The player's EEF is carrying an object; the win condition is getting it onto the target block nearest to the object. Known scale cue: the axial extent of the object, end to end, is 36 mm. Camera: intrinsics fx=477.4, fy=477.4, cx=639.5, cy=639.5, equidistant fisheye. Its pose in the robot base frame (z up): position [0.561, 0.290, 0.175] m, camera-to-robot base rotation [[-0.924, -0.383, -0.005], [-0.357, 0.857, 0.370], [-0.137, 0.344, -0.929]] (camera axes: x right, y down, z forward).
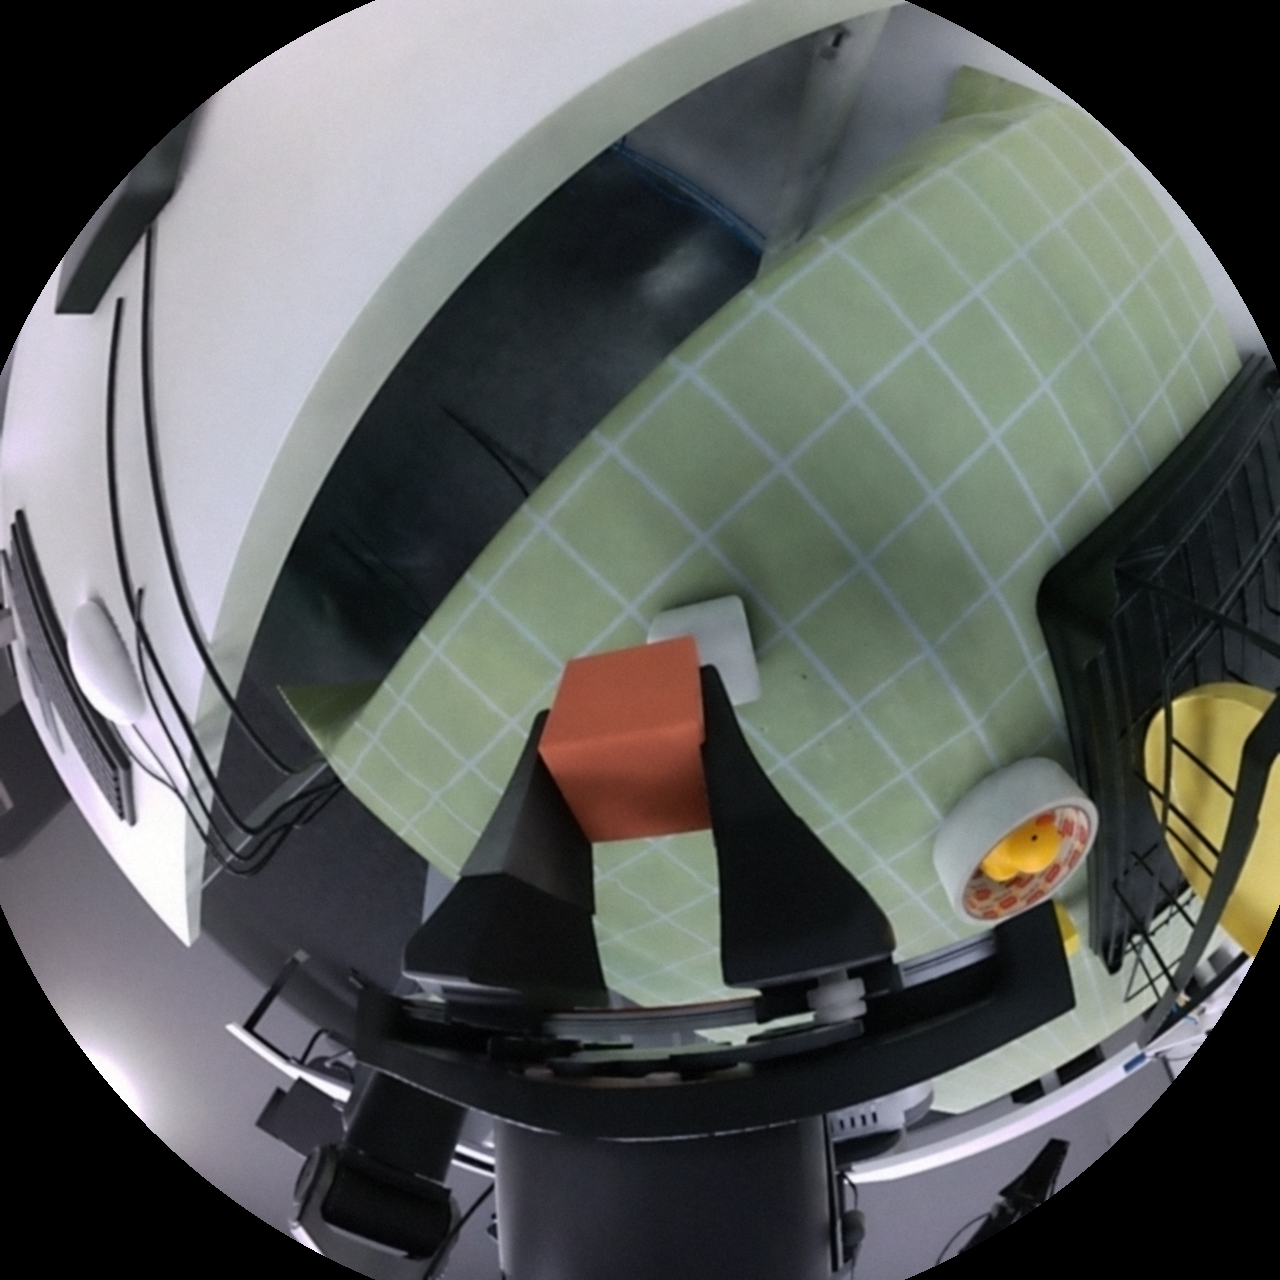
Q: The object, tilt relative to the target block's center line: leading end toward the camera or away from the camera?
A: Toward

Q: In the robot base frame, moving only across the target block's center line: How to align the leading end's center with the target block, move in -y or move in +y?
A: -y

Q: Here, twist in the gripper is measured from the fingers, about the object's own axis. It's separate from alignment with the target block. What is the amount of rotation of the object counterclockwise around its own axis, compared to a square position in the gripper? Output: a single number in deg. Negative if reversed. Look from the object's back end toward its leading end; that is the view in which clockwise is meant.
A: -6

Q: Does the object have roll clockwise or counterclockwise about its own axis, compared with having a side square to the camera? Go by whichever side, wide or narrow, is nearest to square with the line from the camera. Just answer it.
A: Counterclockwise

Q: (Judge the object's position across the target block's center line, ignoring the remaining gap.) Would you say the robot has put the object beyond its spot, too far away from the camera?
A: No

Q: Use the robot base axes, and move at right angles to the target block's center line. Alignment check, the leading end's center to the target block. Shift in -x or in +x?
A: -x

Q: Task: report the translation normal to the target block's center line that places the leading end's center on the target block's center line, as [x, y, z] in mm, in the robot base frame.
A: [-16.4, -3.2, 0.0]

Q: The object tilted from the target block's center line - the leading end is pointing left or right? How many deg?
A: Left, 6 degrees

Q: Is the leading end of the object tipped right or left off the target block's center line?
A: Left

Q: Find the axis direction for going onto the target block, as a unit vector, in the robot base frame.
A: [0.00, 0.00, -1.00]

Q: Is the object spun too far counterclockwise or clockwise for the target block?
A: Clockwise

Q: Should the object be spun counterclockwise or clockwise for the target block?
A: Counterclockwise

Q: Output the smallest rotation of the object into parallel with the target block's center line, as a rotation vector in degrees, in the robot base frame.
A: [7, 8, 0]

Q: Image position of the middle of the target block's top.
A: (705, 670)

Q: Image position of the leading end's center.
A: (645, 698)

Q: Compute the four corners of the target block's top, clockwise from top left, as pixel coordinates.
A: (646, 638), (742, 616), (760, 700), (669, 719)

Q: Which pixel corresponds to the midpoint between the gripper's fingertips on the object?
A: (639, 715)

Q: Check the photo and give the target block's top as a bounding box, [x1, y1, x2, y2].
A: [646, 616, 760, 719]

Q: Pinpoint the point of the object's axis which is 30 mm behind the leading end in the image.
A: (639, 775)

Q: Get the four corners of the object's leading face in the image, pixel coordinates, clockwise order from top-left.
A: (566, 658), (694, 632), (718, 733), (605, 752)

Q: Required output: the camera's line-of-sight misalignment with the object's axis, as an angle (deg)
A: 37 degrees

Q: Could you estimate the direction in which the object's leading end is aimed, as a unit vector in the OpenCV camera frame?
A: [0.05, -0.50, 0.86]

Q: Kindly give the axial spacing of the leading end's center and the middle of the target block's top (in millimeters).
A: 28.4 mm

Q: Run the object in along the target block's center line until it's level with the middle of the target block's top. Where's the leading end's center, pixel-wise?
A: (656, 659)

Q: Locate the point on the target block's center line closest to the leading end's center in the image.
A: (703, 710)
